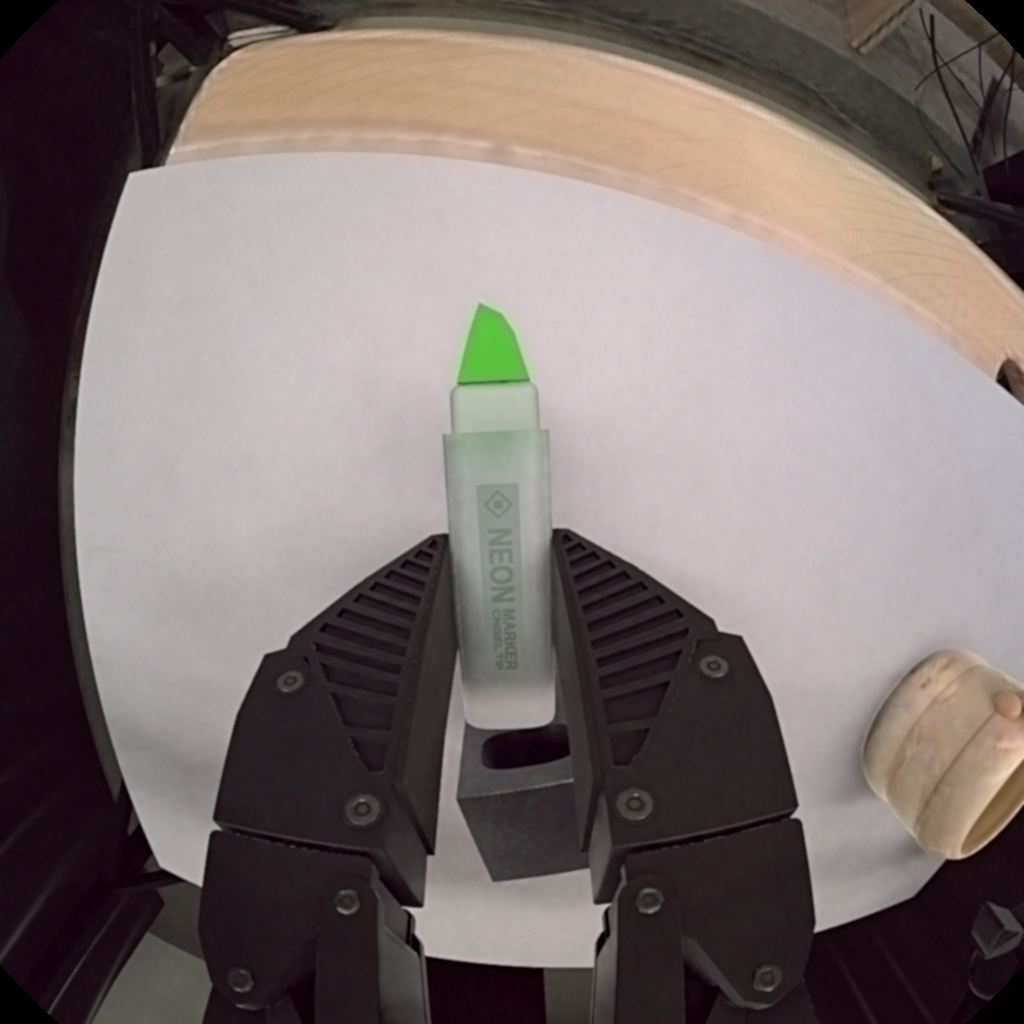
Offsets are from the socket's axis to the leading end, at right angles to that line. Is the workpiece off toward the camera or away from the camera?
away from the camera
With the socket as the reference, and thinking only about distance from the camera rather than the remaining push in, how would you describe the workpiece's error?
Further from the camera than the target
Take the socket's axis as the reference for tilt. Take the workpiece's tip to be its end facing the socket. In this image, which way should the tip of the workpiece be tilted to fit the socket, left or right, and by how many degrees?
Right, 9 degrees
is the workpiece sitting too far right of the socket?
no
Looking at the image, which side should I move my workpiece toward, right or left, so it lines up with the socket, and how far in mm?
Right, 2.6 mm
